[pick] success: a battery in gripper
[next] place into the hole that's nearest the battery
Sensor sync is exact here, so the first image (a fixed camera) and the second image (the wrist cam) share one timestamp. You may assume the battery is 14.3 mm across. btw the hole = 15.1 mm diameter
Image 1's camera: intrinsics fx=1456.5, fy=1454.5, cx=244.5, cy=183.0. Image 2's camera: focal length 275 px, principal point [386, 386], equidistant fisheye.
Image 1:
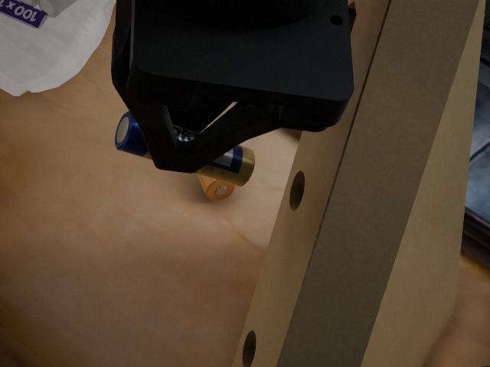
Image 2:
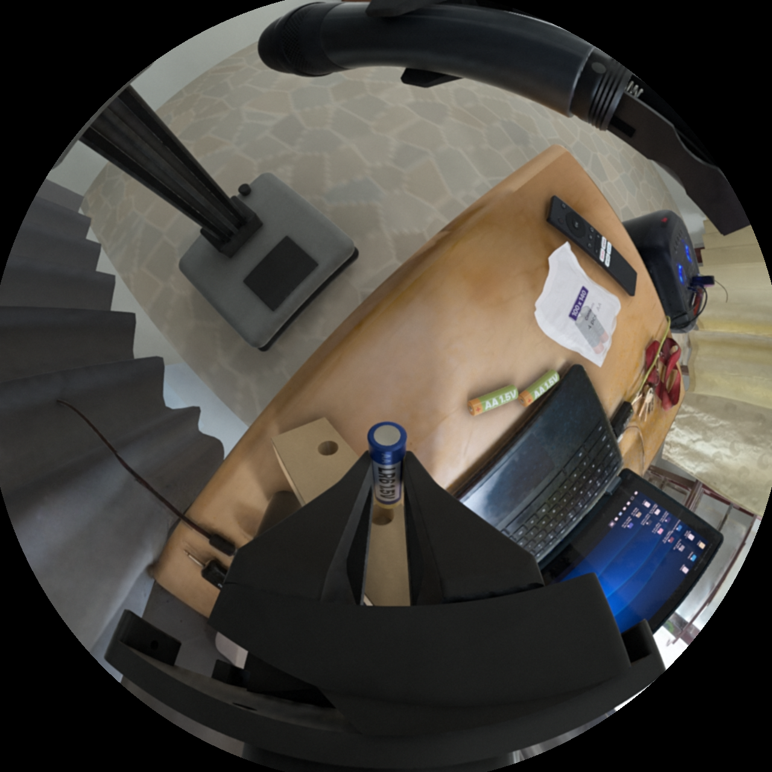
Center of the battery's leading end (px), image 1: [247, 168]
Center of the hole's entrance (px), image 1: [297, 190]
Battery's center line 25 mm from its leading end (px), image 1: [186, 149]
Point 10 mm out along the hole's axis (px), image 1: [271, 185]
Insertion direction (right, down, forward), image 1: [0.94, 0.19, 0.29]
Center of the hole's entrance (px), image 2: [381, 513]
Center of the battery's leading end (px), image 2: [388, 497]
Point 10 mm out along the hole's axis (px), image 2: [380, 504]
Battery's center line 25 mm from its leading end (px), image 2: [387, 471]
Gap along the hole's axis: 20 mm
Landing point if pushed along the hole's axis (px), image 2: [388, 516]
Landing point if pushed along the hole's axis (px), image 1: [298, 178]
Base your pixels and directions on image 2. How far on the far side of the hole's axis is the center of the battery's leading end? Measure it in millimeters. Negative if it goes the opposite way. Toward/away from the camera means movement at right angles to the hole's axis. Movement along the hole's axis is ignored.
-2
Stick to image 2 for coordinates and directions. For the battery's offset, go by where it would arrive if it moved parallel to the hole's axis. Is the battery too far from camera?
No
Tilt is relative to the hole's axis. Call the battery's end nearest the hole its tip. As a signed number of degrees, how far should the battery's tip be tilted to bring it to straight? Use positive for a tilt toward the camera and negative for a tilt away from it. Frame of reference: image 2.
+9°
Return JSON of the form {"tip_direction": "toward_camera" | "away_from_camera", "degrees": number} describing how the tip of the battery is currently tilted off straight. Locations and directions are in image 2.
{"tip_direction": "away_from_camera", "degrees": 9}
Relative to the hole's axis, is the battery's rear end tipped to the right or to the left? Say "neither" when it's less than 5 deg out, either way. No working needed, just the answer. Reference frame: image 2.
neither
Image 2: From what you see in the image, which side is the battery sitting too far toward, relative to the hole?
The right
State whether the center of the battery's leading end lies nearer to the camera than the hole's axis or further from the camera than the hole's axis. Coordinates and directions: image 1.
Further
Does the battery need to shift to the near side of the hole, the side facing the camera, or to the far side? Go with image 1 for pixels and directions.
near
